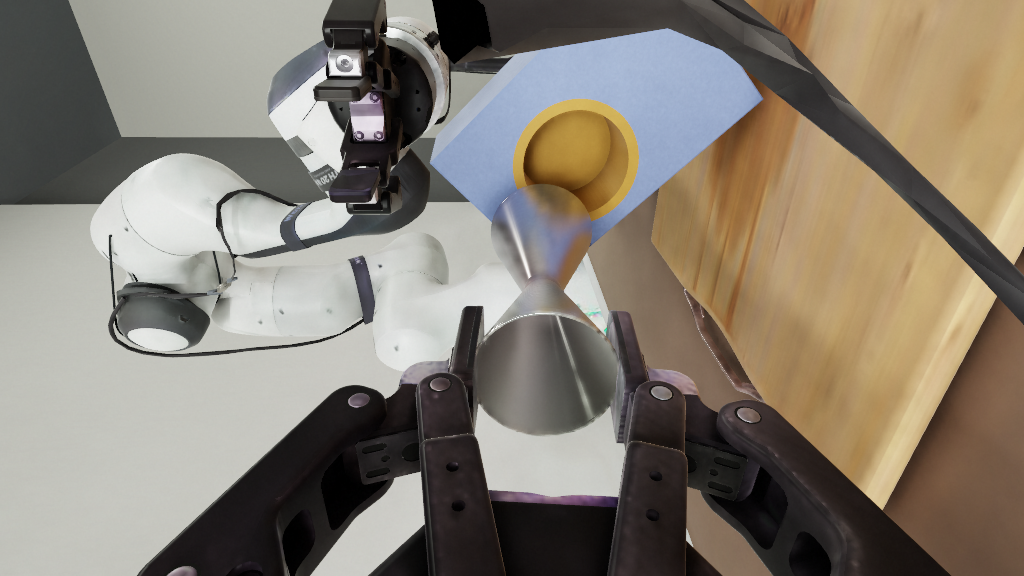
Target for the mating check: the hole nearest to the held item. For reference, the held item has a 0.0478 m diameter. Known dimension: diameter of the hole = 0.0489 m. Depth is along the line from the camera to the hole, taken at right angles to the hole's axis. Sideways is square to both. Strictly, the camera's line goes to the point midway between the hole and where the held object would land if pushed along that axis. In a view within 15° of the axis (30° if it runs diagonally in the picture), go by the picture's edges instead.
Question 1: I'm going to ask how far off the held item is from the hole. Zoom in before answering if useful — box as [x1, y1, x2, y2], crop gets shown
[380, 0, 770, 390]
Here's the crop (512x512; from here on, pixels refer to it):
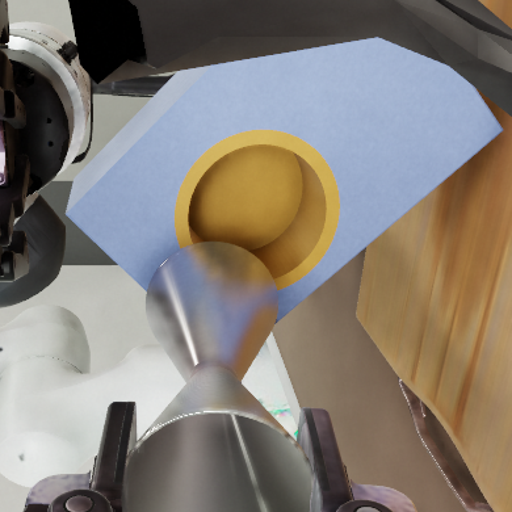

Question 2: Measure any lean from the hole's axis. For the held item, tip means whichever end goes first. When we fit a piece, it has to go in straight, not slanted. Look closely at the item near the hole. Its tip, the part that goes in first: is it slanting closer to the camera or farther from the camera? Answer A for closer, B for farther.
B

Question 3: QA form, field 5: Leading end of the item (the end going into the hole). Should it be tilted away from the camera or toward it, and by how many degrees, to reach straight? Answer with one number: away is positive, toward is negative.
-4.5°

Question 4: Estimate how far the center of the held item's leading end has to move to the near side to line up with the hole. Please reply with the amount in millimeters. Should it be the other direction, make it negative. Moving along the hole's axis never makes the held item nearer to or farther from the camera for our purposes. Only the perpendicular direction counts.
20

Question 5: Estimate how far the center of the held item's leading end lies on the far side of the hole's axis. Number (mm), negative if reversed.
20

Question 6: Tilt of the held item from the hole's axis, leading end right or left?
right
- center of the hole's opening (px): (257, 216)
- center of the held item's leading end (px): (211, 305)
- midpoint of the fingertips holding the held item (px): (217, 434)
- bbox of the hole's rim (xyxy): [188, 144, 326, 282]
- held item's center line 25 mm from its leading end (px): (212, 332)
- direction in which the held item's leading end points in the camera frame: [0.04, -0.44, 0.90]
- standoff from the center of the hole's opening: 8 mm
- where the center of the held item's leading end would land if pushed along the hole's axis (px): (209, 298)
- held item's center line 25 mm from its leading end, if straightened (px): (220, 334)
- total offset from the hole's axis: 34 mm
